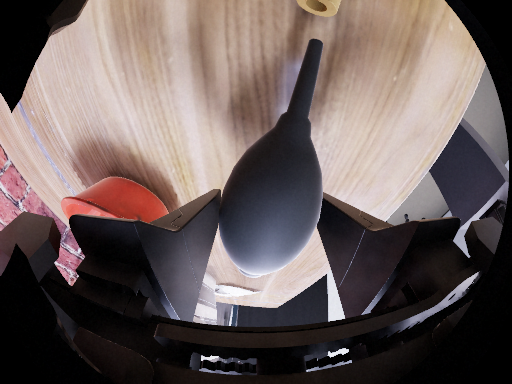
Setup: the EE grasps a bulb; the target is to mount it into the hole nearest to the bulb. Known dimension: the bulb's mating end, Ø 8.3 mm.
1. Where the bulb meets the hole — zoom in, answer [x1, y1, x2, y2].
[270, 0, 400, 130]
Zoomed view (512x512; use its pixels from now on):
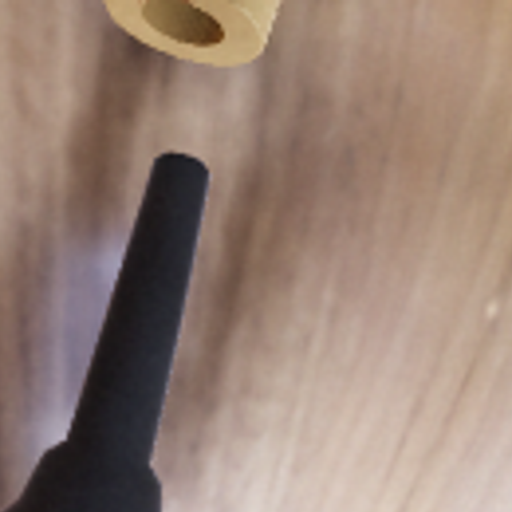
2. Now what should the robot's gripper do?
Swing the bulb's tail end 6.2° left, pivoting on its leading end. Shift the bulb 5.5 mm left and 3.4 mm closer to the camera. Then guide it straight in.
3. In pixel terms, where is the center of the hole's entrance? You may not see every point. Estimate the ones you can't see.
(182, 23)
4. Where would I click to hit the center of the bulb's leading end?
(183, 160)
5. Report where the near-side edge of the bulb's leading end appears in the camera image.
(188, 152)
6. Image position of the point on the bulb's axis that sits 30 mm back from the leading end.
(123, 401)
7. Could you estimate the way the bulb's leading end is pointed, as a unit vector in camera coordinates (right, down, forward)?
[0.21, -0.86, -0.47]
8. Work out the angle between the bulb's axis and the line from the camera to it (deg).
70.3°
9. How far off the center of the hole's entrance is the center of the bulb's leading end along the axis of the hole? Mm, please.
16.5 mm
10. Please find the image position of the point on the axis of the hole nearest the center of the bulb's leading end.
(139, 133)
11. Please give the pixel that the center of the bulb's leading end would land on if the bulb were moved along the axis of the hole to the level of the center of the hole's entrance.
(224, 53)
